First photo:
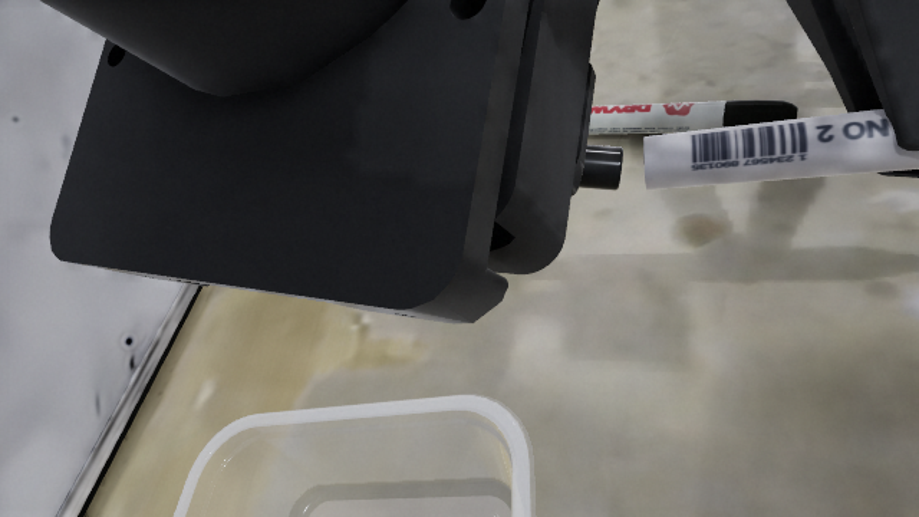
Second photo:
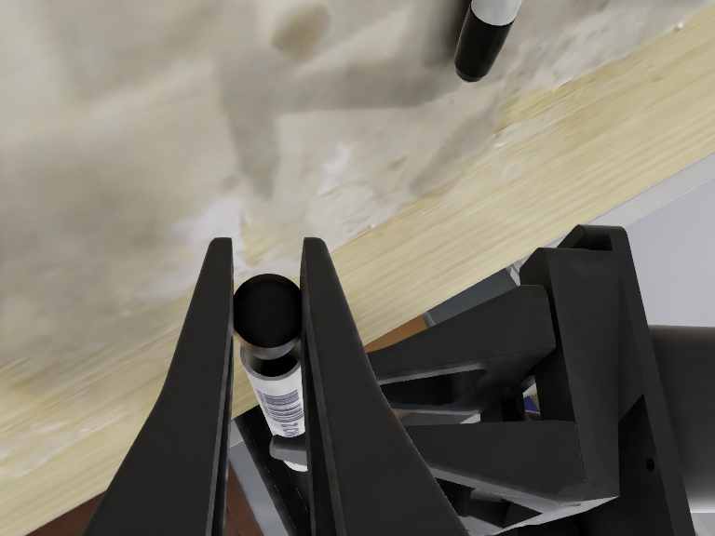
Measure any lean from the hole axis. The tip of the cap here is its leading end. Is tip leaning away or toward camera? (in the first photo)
away
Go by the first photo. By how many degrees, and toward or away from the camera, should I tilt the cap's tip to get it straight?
9 degrees, toward the camera.
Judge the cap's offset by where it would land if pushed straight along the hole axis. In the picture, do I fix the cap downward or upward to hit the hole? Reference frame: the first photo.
Fix it upward in the picture.
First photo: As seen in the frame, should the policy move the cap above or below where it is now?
Above
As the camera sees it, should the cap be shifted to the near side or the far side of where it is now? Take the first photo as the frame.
the near side
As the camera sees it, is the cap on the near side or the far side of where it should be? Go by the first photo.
the far side
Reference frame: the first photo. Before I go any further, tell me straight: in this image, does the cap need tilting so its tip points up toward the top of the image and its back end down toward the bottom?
Yes
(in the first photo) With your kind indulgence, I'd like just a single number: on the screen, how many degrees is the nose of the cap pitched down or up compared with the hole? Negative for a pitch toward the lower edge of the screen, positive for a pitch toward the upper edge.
-10°
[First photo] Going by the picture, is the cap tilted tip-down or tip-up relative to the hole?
tip-down
